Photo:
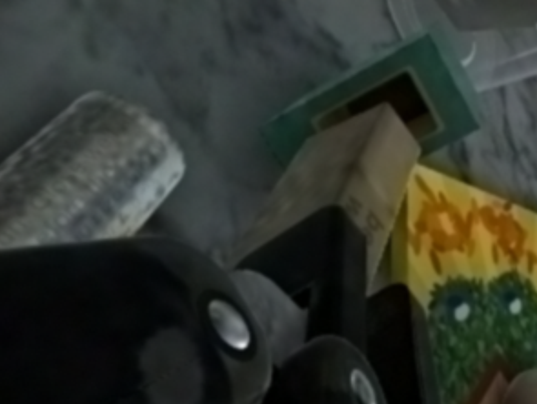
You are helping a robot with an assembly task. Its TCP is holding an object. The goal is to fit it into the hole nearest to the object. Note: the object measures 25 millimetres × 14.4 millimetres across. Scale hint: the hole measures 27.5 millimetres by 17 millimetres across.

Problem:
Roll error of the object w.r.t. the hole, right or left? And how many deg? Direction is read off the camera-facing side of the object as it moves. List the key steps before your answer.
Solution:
Across its leading end, its midline runs from (344, 119) to (380, 165)
Matched to the hole, that would run from (345, 119) to (379, 166)
So it's rolled about 1° left
Final answer: 1° left
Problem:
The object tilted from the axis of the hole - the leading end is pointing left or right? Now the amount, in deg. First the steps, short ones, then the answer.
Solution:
Leading end at (362, 143)
10 mm back along its center line: (349, 169)
If it were straight, that would be at (354, 155)
The difference has a component of 6.2 px left
At about 4.5 px/mm, that's 6.2 / 4.5 = 1.4 mm
Its tail end leans asin(1.4 / 10) = 8° that way, so its leading end points right
Final answer: 8° right
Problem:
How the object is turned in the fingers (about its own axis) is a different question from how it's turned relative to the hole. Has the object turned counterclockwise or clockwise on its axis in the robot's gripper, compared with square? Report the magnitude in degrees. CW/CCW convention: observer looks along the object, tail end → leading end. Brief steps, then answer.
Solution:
Across its leading end, its midline runs from (344, 119) to (380, 165)
Square in the fingers, that would run from (345, 119) to (379, 166)
So it's rolled about 0°
Final answer: 0°
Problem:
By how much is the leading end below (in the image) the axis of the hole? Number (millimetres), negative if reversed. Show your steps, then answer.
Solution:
Leading end at (362, 143), hole at (376, 124)
Gap along the axis ≈ 14.8 mm
Pushed straight in, it lands at (373, 127)
Its miss has a component of 3.6 px toward the bottom of the picture
Scale that way ≈ 3.76 px/mm
Offset = 3.6 / 3.76 = 1.0 mm
Final answer: 1.0
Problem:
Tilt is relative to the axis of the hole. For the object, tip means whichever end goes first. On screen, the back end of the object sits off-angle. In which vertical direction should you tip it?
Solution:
Up
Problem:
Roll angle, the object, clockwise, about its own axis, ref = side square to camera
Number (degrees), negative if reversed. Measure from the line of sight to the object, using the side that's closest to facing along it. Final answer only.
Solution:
32
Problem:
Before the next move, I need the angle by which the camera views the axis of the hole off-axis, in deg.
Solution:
17
